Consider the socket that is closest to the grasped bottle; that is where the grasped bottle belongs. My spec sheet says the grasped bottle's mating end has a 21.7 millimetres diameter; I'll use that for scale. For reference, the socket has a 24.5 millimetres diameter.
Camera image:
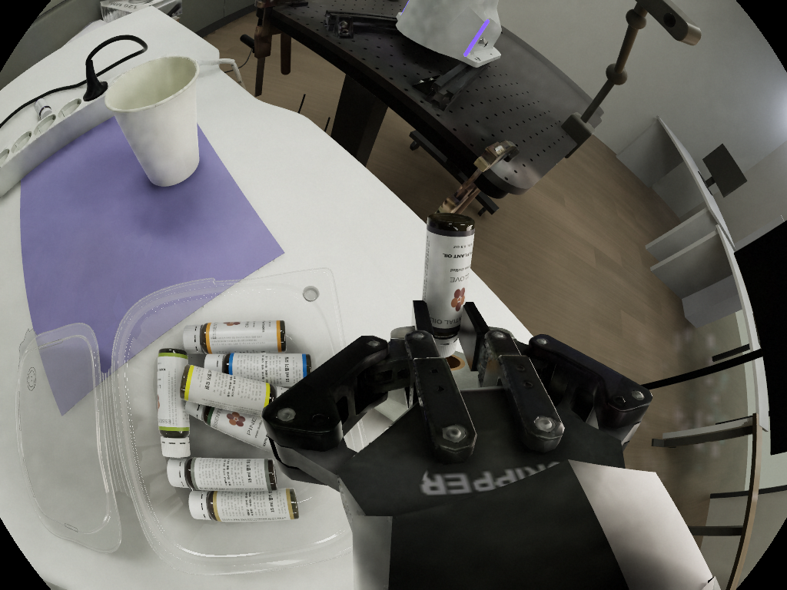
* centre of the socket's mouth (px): [441, 360]
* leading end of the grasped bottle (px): [438, 347]
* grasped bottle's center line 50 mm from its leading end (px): [446, 270]
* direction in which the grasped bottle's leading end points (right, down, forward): [-0.02, 0.88, 0.47]
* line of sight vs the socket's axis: 68°
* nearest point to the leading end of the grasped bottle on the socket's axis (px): [443, 345]
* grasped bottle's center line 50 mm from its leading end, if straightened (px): [448, 264]
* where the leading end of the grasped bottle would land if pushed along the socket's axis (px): [435, 362]
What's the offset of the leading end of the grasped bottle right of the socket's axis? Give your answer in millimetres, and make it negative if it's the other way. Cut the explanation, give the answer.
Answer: -3
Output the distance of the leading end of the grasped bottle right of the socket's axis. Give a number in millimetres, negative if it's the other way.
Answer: -3
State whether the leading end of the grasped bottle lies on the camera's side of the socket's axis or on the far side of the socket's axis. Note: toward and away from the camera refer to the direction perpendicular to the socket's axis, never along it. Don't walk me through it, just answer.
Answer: camera's side
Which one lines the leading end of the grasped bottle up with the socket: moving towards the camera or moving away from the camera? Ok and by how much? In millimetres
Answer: away, 5 mm
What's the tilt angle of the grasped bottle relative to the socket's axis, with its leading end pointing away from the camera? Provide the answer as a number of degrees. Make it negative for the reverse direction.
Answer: 17
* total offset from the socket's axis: 6 mm
